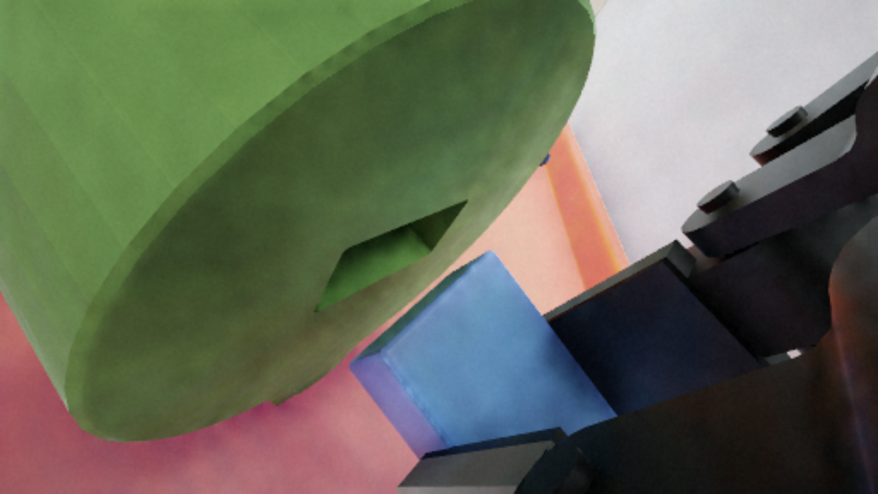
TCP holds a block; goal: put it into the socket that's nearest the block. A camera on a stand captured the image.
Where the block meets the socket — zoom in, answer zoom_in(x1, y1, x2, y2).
zoom_in(210, 24, 680, 494)
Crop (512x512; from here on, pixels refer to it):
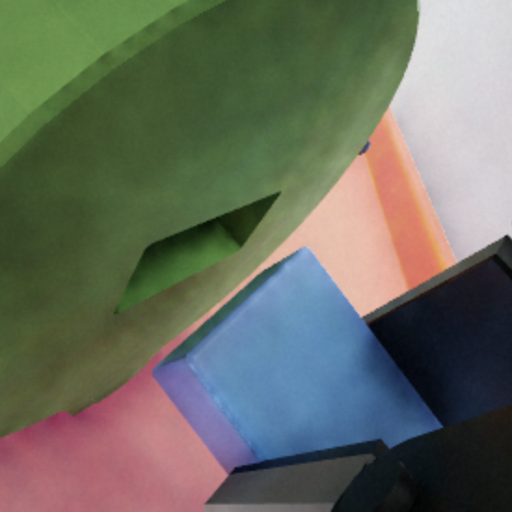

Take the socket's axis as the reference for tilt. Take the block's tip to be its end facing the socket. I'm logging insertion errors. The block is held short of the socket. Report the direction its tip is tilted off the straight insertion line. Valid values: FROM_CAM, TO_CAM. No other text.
TO_CAM

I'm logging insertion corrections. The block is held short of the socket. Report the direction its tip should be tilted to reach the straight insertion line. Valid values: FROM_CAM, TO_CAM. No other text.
FROM_CAM

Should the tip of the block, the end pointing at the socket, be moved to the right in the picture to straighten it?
No

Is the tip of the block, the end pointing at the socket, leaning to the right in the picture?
Yes

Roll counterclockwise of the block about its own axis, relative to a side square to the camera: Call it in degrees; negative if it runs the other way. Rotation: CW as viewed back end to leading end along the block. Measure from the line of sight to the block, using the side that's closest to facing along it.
-32

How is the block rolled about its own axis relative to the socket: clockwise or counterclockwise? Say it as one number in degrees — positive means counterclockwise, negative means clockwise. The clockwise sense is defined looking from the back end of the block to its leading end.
11

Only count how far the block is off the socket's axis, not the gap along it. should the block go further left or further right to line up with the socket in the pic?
further right

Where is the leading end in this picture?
(230, 304)

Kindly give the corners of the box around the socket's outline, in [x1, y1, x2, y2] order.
[109, 189, 283, 318]

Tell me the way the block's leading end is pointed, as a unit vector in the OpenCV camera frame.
[-0.60, -0.80, -0.02]

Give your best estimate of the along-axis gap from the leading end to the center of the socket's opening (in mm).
9.5

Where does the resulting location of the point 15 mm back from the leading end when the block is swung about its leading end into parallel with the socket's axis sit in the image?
(295, 378)

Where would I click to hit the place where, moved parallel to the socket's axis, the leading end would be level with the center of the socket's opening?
(192, 259)
